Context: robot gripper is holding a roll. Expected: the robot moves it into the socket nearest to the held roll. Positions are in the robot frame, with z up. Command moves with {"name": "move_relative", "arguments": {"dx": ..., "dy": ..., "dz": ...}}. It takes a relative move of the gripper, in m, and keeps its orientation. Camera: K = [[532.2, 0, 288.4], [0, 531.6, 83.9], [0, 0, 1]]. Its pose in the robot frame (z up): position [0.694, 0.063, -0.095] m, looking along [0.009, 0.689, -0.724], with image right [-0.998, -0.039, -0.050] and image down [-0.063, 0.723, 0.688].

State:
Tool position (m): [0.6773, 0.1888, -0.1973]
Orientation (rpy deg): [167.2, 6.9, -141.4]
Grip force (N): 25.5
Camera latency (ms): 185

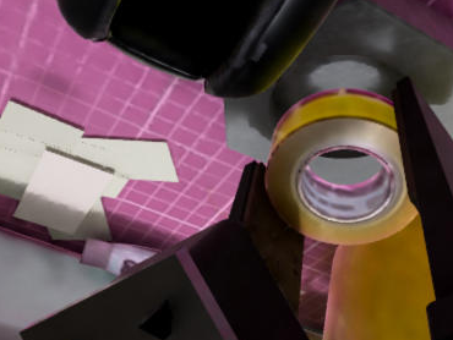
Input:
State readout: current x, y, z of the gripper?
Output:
[0.6773, 0.1888, -0.1973]
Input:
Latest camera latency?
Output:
185 ms
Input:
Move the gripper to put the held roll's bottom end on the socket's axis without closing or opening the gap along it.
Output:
{"name": "move_relative", "arguments": {"dx": 0.0008, "dy": -0.0035, "dz": 0.0000}}
